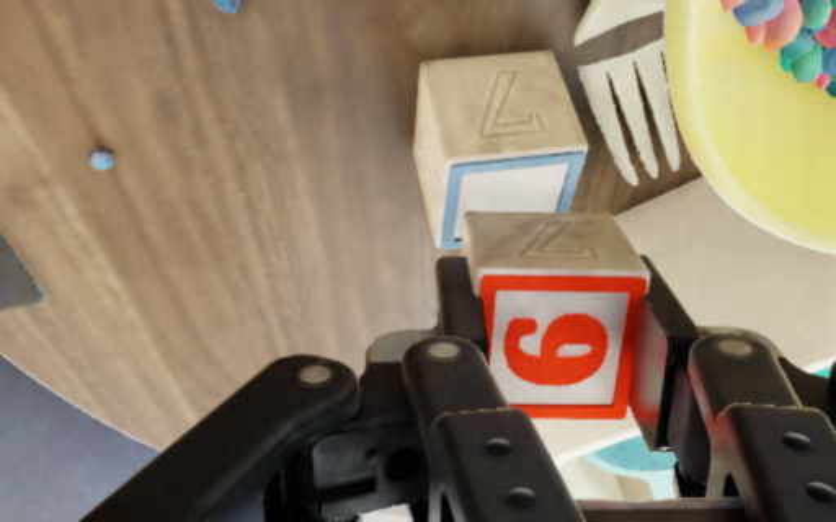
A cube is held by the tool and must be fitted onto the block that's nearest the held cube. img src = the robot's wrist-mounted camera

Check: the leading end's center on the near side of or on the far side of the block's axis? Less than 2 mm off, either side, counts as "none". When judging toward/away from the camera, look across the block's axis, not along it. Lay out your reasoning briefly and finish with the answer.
Leading end at (531, 278), block at (509, 204)
Gap along the axis ≈ 16.1 mm
Pushed straight on, it lands at (512, 217)
Its miss has a component of 13.5 px to the far side
Scale that way ≈ 2.65 px/mm
Offset = 13.5 / 2.65 = 5.1 mm
Final answer: Far side

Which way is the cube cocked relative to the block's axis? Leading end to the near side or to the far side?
Far side

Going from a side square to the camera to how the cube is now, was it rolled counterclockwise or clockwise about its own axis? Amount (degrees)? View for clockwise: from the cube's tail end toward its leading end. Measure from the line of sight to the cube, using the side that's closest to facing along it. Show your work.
Across its leading end, its midline runs from (458, 277) to (604, 279)
Square to the camera, that would run from (462, 302) to (602, 254)
So it's rolled about 22° clockwise
Final answer: 22° clockwise

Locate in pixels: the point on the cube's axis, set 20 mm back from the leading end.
(547, 323)

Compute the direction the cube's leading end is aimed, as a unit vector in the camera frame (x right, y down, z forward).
[-0.03, -0.40, 0.92]

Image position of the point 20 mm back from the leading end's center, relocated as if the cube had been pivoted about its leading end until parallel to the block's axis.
(558, 363)

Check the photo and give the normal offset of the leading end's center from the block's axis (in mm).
5.1
